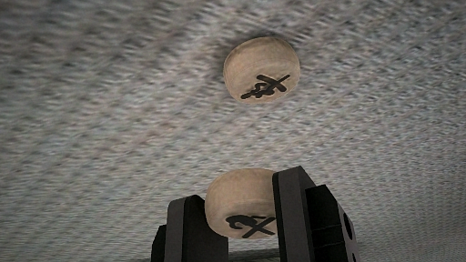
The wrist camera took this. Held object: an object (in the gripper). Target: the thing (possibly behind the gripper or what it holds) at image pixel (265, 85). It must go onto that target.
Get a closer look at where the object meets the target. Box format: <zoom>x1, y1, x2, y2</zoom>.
<zoom>100, 0, 330, 230</zoom>
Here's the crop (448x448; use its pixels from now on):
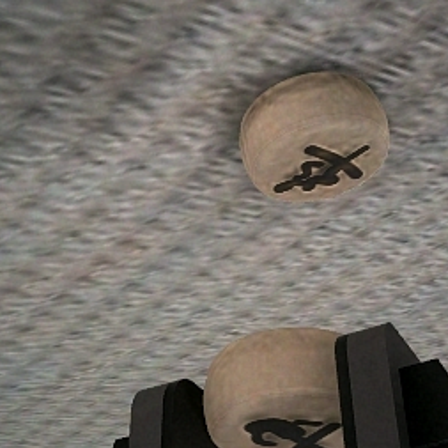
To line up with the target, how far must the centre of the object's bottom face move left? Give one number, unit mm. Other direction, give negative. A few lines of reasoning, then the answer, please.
Leading end at [291, 365], target at [321, 165]
Gap along the axis ≈ 35.3 mm
Pushed straight on, it lands at [245, 166]
Its miss has a component of 73.7 px left
Scale that way ≈ 6.11 px/mm
Offset = 73.7 / 6.11 = 12.1 mm
Answer: -12.1
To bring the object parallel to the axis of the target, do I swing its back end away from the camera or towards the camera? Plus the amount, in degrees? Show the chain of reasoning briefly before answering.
Leading end at [291, 365]
10 mm back along its center line: [295, 430]
If it were straight, that would be at [306, 432]
The difference has a component of 3.1 px towards the camera
At about 2.23 px/mm, that's 3.1 / 2.23 = 1.4 mm
Its back end leans asin(1.4 / 10) = 8° that way, so its leading end points away from the camera
Answer: 8 degrees away
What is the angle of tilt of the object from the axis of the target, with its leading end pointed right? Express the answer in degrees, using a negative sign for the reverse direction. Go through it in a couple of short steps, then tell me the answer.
Leading end at [291, 365]
10 mm back along its center line: [295, 430]
If it were straight, that would be at [306, 432]
The difference has a component of 10.5 px left
At about 7.27 px/mm, that's 10.5 / 7.27 = 1.4 mm
Its back end leans asin(1.4 / 10) = 8° that way, so its leading end points right
Answer: 8
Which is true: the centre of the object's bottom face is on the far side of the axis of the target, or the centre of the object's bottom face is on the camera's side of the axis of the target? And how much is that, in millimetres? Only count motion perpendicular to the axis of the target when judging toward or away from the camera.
5.6 mm to the camera's side
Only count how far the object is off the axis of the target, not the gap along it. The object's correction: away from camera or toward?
Away from the camera.
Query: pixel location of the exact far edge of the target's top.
[328, 201]
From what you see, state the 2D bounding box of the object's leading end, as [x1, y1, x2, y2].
[208, 322, 375, 403]
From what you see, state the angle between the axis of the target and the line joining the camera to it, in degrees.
57
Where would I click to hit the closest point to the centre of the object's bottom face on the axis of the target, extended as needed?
[375, 359]
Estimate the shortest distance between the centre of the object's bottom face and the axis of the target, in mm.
13.3
